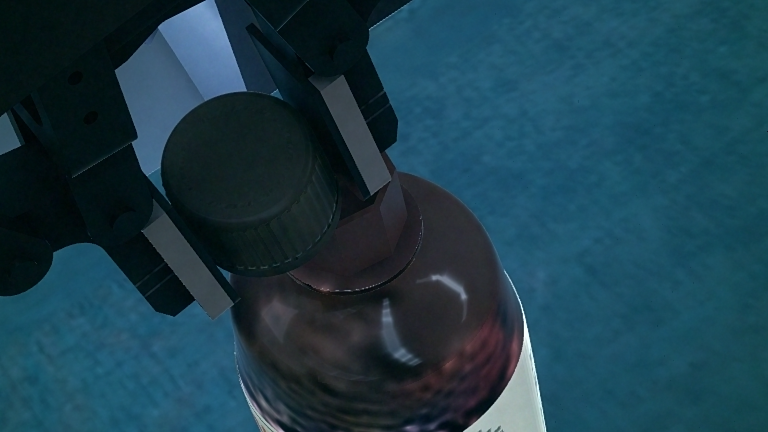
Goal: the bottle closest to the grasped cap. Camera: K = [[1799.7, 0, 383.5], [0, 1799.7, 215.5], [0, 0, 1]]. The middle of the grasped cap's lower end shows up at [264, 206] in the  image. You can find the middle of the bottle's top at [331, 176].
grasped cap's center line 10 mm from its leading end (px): [250, 182]
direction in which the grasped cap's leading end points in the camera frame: [0.20, 0.45, 0.87]
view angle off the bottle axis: 38 deg
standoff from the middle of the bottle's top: 4.4 mm
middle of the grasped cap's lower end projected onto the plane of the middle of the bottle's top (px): [269, 219]
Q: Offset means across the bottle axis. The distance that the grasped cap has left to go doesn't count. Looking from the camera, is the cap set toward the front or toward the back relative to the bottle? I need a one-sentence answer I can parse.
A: It is set toward the front.
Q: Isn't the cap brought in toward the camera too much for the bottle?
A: Yes
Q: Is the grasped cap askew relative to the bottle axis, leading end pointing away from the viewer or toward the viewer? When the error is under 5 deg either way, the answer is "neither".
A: away
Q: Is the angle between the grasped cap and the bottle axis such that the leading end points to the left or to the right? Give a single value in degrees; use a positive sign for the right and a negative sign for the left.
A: 5
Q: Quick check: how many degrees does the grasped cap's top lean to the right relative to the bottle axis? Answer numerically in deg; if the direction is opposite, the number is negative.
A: -5
